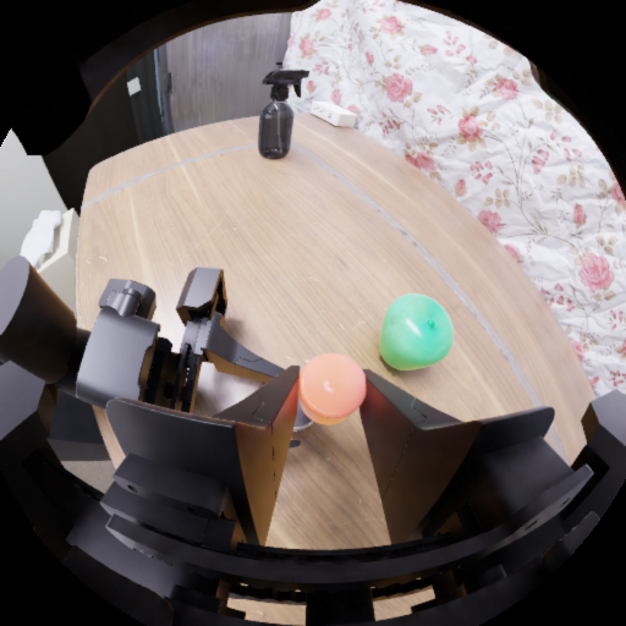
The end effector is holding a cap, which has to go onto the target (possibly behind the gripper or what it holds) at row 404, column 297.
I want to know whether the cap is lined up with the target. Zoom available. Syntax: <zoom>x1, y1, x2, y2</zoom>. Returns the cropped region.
<zoom>220, 330, 390, 500</zoom>
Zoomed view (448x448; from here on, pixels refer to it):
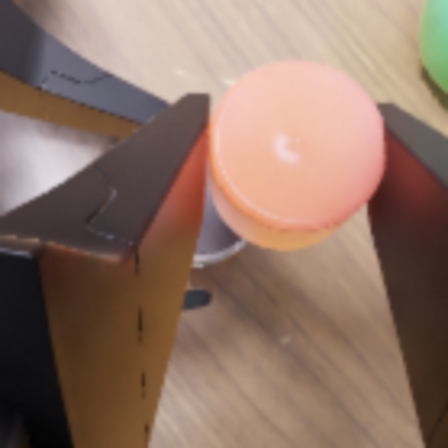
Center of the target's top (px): (203, 197)
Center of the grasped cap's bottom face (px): (284, 176)
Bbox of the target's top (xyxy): [140, 136, 266, 259]
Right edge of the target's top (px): (267, 198)
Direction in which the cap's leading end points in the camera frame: [-0.03, 0.53, 0.85]

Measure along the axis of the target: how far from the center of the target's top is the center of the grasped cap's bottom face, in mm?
Can't tell exactly when looking along the axis: roughly 1 to 15 mm. A look from the side would settle it.
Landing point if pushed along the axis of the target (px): (272, 184)

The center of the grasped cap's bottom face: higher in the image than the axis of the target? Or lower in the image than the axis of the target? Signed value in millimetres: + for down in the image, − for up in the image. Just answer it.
-2.9

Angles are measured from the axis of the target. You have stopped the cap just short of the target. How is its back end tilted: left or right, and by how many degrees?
Left, 8°

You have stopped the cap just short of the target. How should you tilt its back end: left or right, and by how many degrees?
Right, 8°
